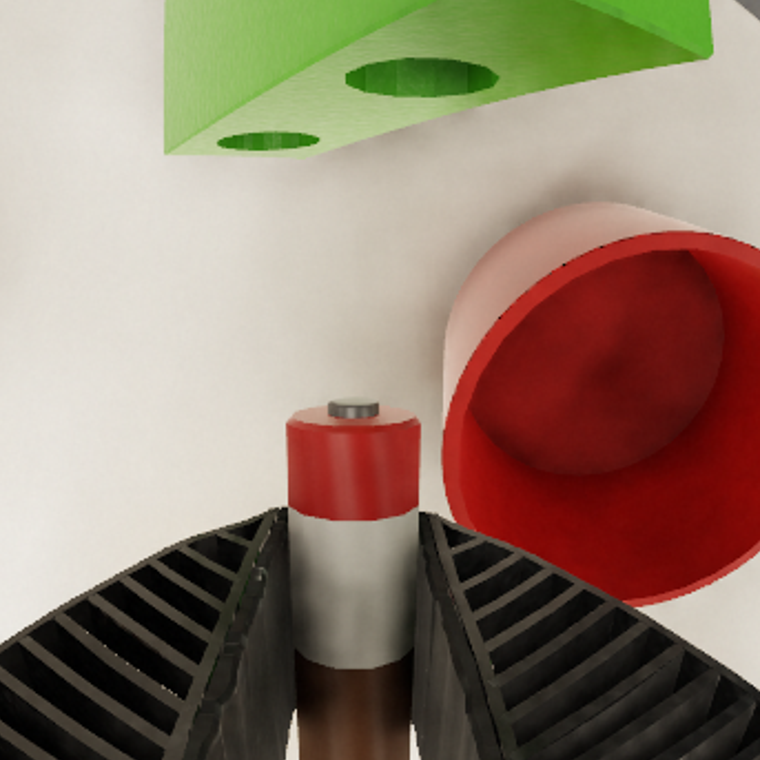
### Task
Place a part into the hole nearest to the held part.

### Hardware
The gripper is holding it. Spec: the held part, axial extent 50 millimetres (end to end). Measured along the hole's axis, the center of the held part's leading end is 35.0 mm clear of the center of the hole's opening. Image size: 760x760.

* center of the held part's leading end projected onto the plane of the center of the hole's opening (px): (348, 70)
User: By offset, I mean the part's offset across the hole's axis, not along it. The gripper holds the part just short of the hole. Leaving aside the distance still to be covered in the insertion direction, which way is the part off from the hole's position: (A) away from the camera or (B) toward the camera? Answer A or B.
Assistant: B
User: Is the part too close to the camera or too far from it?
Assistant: Too close
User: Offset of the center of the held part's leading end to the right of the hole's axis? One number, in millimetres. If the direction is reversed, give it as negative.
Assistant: -7.7
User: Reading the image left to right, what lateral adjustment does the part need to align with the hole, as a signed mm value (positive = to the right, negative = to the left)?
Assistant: +7.7 mm
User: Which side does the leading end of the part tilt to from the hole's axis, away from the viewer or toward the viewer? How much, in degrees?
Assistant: 1° away
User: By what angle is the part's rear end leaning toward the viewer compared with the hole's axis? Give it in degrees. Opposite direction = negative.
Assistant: 1
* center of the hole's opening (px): (421, 79)
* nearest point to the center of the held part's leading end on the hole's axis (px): (424, 393)
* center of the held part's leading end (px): (353, 400)
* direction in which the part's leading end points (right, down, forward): [0.00, -0.96, -0.27]
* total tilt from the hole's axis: 2°
